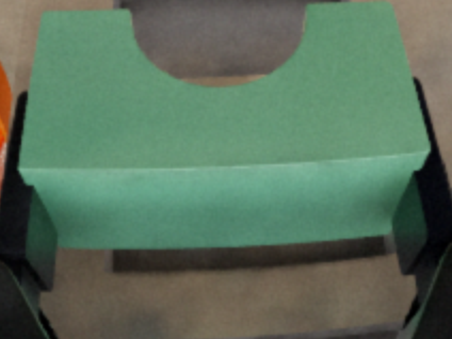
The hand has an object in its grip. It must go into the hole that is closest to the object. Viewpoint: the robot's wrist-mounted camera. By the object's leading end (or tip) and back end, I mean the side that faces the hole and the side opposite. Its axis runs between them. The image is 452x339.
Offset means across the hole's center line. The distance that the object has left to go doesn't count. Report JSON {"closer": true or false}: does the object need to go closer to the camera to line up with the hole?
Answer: {"closer": false}
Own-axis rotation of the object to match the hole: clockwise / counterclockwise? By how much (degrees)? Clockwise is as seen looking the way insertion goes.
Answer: counterclockwise, 1°
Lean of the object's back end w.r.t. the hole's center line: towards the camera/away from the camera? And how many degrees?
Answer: away, 5°
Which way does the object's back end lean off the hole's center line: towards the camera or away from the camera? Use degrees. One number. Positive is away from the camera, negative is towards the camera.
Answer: 5
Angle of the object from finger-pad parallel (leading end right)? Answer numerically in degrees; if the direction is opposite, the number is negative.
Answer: 1
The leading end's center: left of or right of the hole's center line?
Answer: left
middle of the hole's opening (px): x=246, y=196
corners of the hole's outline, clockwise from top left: x=106, y=135, x=374, y=120, x=399, y=254, x=103, y=273
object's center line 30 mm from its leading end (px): x=219, y=102
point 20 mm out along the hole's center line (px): x=248, y=167
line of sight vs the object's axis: 28°
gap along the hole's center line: 24.2 mm
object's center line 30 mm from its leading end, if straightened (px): x=219, y=113
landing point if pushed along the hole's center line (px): x=224, y=208
